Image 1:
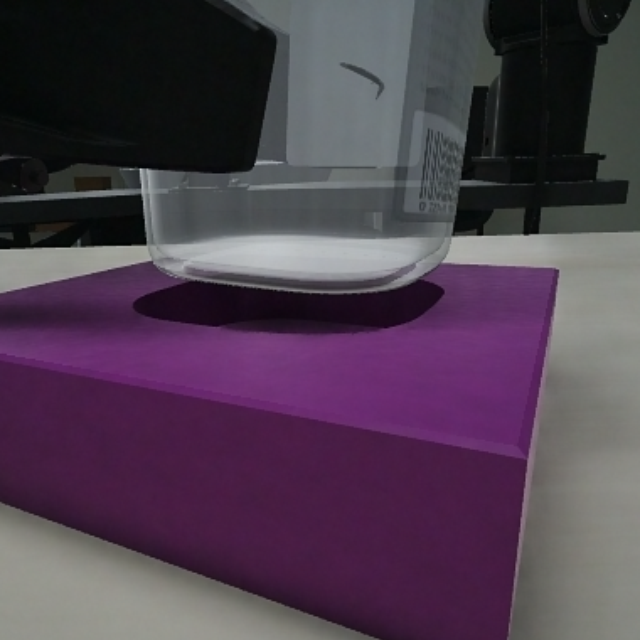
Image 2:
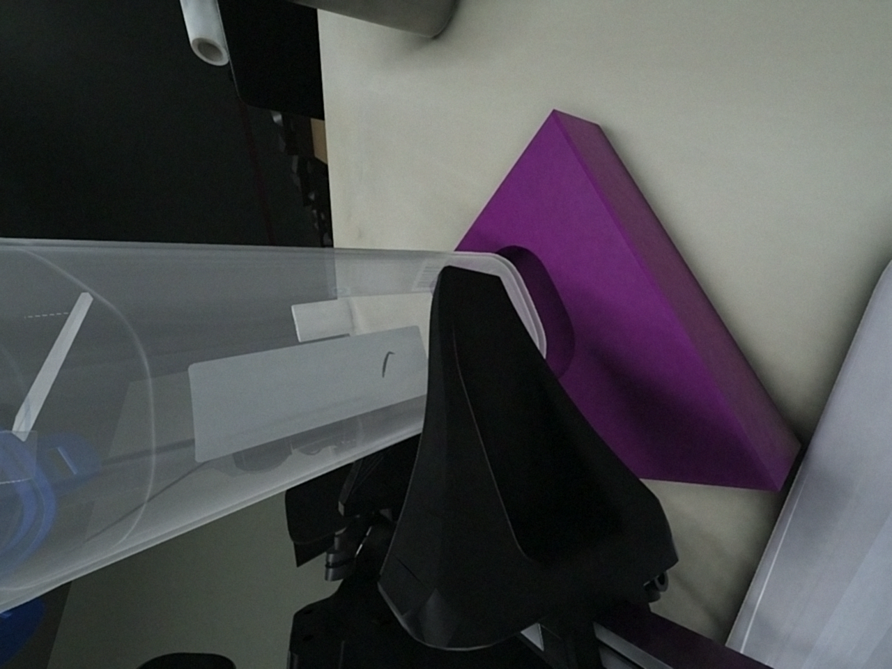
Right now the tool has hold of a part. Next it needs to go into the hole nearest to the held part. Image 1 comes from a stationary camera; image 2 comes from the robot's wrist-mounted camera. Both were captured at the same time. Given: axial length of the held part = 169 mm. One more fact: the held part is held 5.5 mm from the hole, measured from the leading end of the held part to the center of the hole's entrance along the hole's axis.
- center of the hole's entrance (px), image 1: (291, 293)
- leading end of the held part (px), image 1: (301, 266)
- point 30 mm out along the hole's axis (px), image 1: (289, 152)
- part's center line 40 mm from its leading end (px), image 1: (306, 74)
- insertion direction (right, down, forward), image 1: [0.03, 0.96, 0.27]
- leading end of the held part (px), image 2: (492, 328)
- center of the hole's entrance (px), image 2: (506, 323)
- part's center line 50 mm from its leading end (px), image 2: (390, 348)
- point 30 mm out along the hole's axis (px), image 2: (452, 336)
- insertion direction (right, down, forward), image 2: [0.85, -0.19, 0.50]
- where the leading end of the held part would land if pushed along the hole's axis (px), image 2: (500, 326)
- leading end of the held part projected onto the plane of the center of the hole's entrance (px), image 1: (301, 290)
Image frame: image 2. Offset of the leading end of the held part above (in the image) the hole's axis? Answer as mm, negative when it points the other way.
0
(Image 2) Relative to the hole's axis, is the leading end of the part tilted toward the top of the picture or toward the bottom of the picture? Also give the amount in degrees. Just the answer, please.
down, 1.9°
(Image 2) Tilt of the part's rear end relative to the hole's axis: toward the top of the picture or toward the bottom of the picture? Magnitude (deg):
up, 1.9°
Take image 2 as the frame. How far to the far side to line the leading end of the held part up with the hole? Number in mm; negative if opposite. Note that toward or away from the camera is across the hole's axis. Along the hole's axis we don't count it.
-4
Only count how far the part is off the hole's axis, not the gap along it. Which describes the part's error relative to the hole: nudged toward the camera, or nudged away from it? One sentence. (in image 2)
It's nudged away from the camera.
